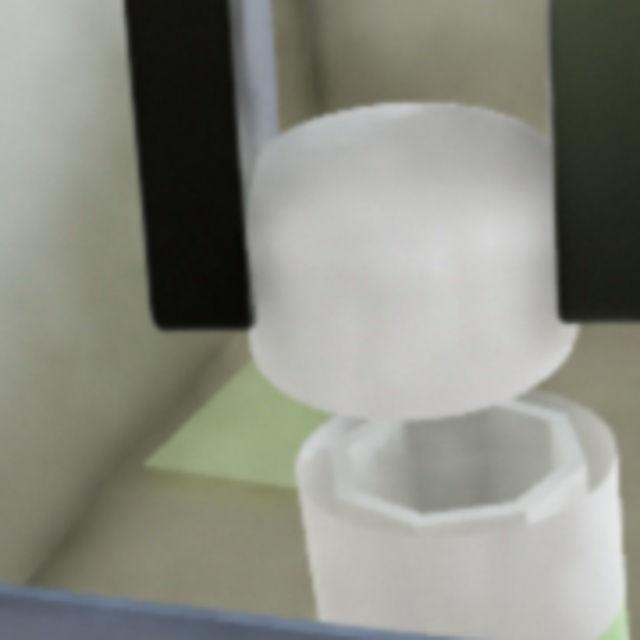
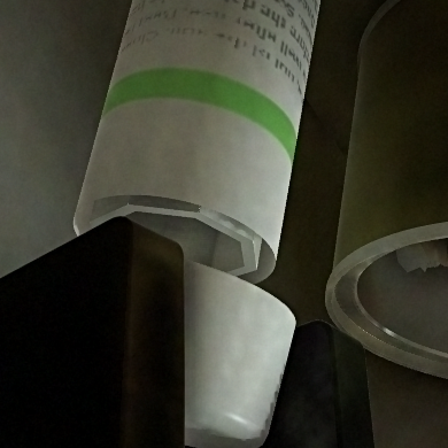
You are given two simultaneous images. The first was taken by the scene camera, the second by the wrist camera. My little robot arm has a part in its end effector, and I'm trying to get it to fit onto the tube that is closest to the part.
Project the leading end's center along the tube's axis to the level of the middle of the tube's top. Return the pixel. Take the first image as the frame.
(421, 417)
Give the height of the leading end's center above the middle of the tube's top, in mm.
7.6 mm
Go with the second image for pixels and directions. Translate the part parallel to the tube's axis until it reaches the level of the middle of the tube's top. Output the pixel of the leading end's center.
(196, 227)
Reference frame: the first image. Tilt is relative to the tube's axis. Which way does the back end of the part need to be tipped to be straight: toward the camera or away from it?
The back end needs to be tipped away from the camera.
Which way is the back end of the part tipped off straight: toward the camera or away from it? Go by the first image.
The back end is tipped toward the camera.
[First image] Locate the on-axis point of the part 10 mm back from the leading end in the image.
(402, 214)
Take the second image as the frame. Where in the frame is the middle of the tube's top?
(174, 246)
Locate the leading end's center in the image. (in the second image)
(183, 292)
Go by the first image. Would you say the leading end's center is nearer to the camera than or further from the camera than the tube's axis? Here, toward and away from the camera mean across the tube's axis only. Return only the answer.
Further
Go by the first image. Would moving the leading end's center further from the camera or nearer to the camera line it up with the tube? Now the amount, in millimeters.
Nearer, 6.1 mm
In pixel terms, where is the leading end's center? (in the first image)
(412, 329)
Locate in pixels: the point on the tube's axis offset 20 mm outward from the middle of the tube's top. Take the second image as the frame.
(138, 418)
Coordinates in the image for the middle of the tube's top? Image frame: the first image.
(454, 454)
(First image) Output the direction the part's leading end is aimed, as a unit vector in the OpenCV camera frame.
[0.10, 0.84, 0.54]
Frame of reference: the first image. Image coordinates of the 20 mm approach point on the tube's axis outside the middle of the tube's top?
(430, 204)
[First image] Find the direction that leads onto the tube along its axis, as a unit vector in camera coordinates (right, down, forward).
[0.11, 0.90, 0.42]
